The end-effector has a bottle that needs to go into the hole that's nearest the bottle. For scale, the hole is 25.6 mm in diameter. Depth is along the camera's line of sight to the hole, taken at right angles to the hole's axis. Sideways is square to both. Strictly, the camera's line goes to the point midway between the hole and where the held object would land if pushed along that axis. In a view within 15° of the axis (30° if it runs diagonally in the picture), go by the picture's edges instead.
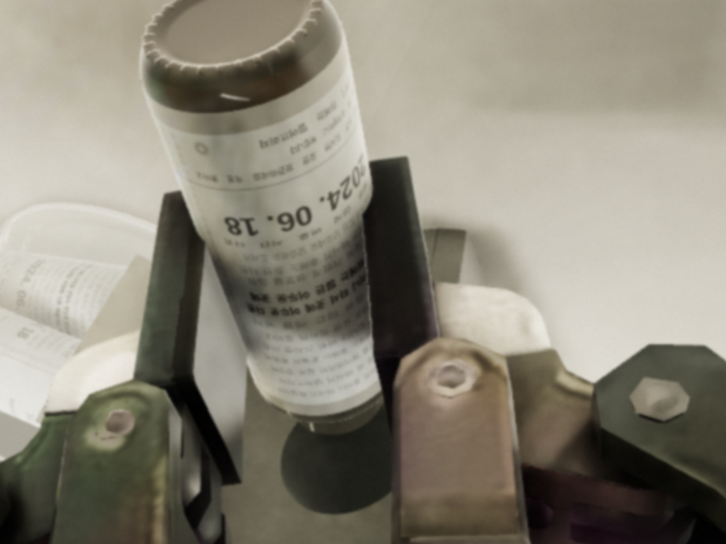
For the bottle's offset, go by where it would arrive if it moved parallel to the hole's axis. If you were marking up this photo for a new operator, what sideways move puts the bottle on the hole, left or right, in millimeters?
Left, 3 mm

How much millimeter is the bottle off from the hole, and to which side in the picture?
3 mm to the right

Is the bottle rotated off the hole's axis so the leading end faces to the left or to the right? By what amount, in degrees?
Left, 10.1°

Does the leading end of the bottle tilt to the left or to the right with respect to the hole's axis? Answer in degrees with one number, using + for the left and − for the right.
+10.1

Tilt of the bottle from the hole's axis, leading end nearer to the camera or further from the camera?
Further

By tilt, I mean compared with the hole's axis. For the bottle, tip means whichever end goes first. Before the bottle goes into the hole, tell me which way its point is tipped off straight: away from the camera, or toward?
Away

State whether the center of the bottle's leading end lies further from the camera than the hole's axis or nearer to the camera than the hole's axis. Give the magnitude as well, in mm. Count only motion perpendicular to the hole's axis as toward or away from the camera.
Further, 1 mm
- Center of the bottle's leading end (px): (336, 395)
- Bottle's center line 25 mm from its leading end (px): (308, 293)
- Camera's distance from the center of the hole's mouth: 16.1 cm
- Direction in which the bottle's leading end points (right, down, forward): [0.20, 0.66, 0.72]
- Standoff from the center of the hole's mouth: 12 mm
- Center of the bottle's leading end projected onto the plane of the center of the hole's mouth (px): (361, 433)
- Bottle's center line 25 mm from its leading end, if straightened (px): (276, 298)
